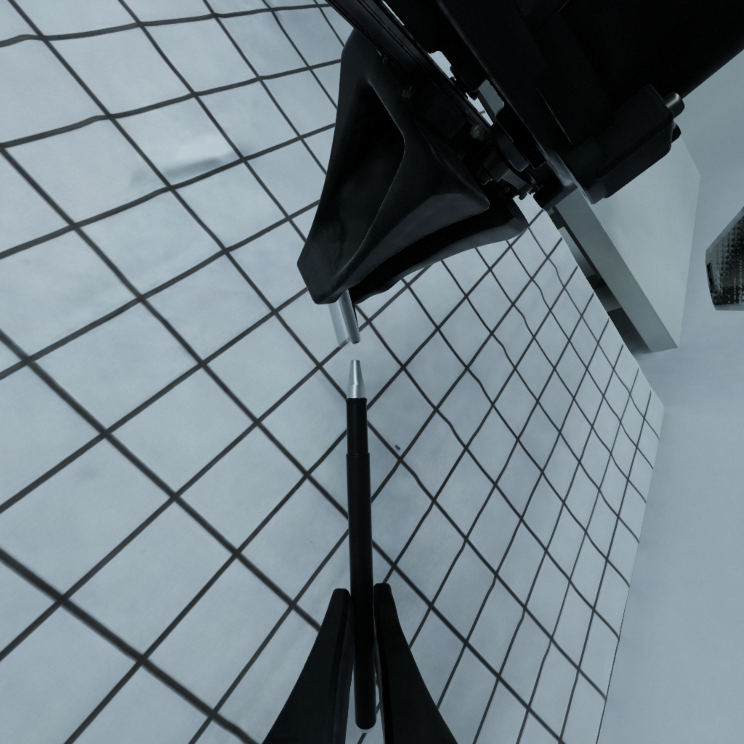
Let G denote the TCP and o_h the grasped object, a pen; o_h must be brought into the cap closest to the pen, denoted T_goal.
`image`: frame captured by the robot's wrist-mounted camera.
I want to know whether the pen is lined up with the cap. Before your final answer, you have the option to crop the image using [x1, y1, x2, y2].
[290, 310, 420, 440]
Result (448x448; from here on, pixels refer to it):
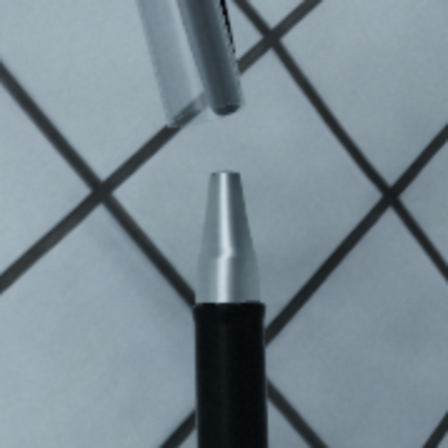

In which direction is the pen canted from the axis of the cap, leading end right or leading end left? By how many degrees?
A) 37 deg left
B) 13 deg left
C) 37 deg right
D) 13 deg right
D

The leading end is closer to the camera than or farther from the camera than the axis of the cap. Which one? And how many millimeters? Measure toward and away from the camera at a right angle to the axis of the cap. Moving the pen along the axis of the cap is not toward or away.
closer, 2.4 mm

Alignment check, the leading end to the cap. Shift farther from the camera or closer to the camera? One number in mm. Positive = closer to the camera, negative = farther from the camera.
-2.4

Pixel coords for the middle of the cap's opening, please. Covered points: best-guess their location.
x=207, y=115

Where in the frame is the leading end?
x=224, y=172

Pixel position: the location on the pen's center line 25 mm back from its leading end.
x=231, y=389

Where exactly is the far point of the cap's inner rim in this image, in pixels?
x=208, y=121

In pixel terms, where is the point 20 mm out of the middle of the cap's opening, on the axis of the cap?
x=249, y=278

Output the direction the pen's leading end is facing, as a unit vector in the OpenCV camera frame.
[-0.03, -1.00, 0.09]

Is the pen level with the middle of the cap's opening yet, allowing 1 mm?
no

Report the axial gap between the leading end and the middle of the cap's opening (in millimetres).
7.3 mm

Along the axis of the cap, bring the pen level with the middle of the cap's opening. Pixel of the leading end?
x=208, y=111

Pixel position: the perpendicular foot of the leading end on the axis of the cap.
x=222, y=175
